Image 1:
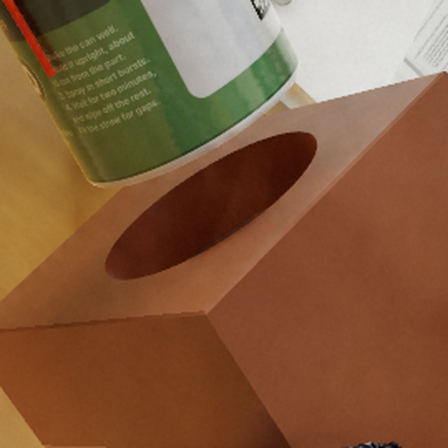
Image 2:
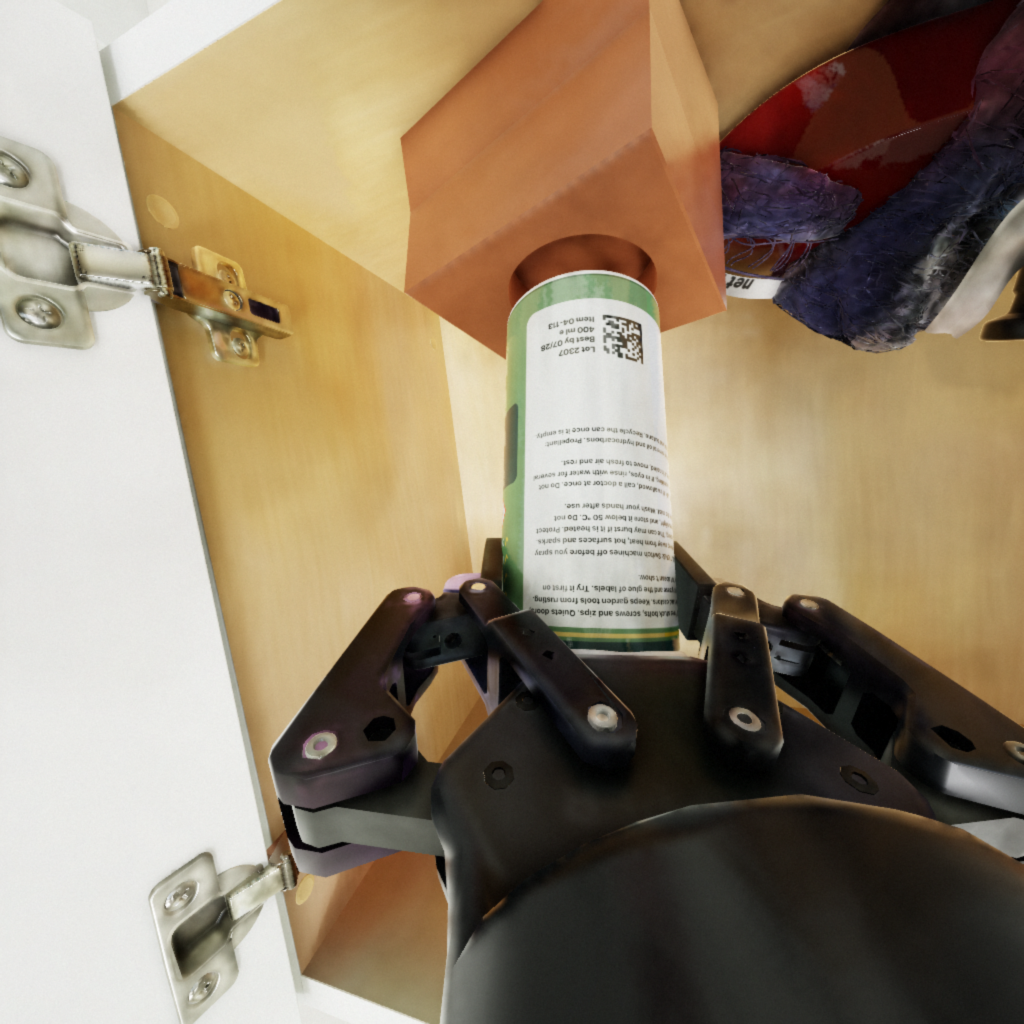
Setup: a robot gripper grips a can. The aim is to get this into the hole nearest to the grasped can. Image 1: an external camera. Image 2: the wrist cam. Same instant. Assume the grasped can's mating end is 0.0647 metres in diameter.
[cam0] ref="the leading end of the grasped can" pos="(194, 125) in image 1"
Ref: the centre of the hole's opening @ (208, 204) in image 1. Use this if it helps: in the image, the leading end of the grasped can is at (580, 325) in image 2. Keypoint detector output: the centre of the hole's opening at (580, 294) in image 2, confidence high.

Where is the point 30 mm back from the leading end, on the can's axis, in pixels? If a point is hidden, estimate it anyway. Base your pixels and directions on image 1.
(142, 27)
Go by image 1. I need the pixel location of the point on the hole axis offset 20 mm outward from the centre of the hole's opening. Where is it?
(170, 144)
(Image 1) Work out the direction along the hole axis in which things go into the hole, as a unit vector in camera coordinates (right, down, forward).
[0.55, 0.75, 0.36]
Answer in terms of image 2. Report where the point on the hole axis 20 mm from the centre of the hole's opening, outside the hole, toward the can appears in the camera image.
(580, 333)
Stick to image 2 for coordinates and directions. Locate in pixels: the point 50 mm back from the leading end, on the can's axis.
(582, 431)
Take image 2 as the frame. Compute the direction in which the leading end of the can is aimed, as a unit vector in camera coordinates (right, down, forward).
[0.02, -0.98, 0.20]
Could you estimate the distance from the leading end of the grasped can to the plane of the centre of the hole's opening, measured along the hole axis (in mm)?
20.9 mm
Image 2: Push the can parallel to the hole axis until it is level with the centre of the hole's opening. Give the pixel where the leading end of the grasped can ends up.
(581, 281)
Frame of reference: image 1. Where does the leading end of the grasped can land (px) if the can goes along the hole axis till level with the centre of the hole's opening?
(232, 188)
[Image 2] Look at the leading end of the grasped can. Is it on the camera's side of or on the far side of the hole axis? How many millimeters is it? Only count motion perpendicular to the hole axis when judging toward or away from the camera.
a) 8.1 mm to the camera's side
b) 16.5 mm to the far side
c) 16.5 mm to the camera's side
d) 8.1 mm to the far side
a
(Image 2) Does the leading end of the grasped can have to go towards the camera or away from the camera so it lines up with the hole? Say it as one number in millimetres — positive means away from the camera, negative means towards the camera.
8.1
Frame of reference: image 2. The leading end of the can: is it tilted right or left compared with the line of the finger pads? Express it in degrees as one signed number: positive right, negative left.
0
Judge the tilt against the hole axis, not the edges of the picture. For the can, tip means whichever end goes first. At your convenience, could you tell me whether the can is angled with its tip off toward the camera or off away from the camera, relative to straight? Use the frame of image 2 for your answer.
Away
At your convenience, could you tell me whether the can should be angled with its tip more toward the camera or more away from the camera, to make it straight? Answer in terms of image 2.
Toward
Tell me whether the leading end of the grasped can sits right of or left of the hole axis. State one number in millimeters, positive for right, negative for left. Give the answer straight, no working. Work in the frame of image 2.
0.3
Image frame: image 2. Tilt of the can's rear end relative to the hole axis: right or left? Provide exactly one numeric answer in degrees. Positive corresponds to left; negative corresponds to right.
-1
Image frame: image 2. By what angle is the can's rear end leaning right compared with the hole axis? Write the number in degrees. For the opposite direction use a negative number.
1
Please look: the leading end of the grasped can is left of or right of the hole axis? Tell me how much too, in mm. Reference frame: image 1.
Right, 8.1 mm
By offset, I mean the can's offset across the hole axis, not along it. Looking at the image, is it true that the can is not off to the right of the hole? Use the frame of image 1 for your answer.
No
